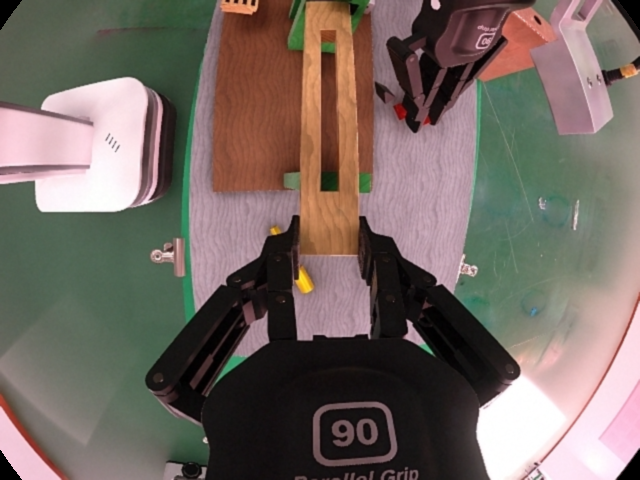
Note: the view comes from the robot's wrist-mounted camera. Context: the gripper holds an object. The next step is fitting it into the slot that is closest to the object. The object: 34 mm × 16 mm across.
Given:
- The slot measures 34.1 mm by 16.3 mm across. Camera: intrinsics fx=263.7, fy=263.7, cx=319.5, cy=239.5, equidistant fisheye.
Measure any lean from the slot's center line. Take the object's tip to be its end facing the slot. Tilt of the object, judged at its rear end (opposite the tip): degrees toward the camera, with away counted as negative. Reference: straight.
13°
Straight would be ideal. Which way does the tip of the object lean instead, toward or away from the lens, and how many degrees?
Away from the lens, 13°
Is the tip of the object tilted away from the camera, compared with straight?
Yes
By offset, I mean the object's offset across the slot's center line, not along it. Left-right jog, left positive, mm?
-6.4 mm
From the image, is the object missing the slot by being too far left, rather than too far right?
Yes
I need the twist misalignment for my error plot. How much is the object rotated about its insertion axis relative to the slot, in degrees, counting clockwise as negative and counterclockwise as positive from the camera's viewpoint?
12°
